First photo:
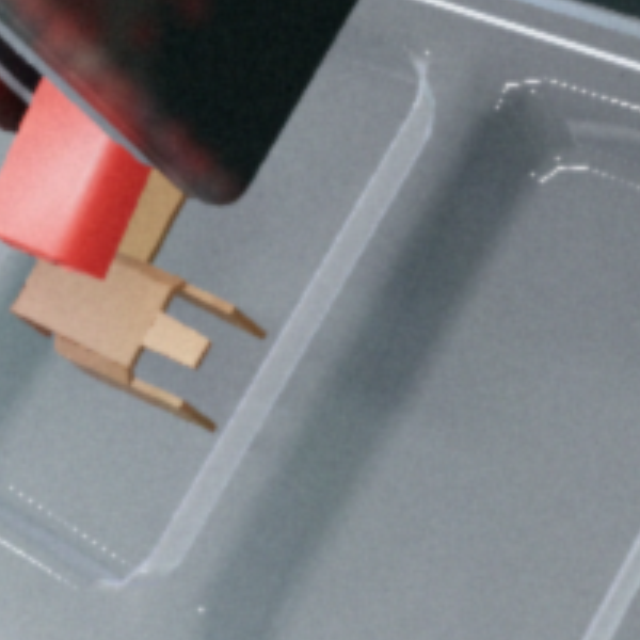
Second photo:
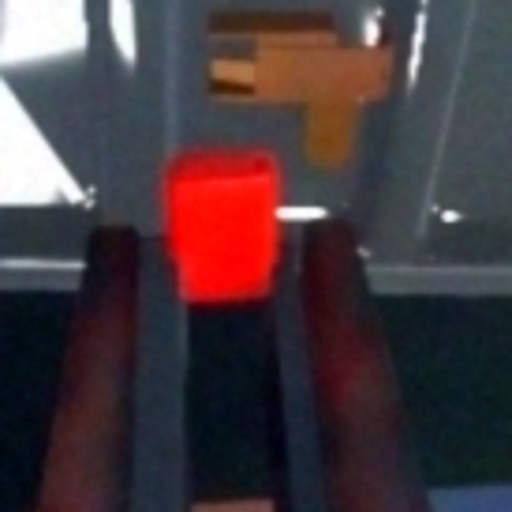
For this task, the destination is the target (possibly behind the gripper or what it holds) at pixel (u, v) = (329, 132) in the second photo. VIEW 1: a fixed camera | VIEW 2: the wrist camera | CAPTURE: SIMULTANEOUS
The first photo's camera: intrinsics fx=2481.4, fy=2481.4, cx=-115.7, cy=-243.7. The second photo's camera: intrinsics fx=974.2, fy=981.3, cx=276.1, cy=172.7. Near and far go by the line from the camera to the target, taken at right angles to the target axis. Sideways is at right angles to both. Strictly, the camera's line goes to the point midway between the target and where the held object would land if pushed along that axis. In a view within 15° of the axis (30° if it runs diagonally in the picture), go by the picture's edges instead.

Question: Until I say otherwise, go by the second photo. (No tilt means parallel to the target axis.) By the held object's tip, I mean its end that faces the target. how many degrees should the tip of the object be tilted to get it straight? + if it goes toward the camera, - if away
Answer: +7°
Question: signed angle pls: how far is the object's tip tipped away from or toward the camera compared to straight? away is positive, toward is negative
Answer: +7°
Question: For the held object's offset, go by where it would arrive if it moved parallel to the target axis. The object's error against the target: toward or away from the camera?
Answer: Toward
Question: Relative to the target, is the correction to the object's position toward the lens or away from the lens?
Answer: Away from the lens
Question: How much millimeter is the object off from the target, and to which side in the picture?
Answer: 9.6 mm to the left
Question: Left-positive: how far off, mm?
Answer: 9.6 mm
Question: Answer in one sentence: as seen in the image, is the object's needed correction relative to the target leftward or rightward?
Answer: Its needed correction is rightward.
